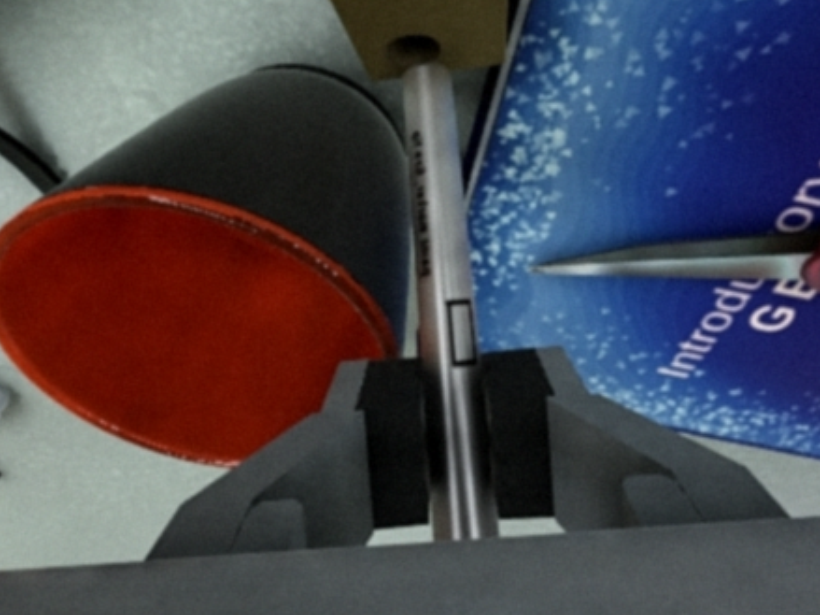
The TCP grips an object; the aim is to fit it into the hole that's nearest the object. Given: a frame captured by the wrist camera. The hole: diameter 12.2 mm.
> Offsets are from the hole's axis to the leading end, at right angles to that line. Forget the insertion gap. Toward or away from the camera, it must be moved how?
Toward the camera
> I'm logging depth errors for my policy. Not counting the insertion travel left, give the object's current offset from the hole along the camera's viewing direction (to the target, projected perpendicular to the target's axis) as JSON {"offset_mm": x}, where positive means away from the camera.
{"offset_mm": 5.4}
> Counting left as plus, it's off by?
-2.6 mm
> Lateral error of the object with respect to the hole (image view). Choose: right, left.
Right
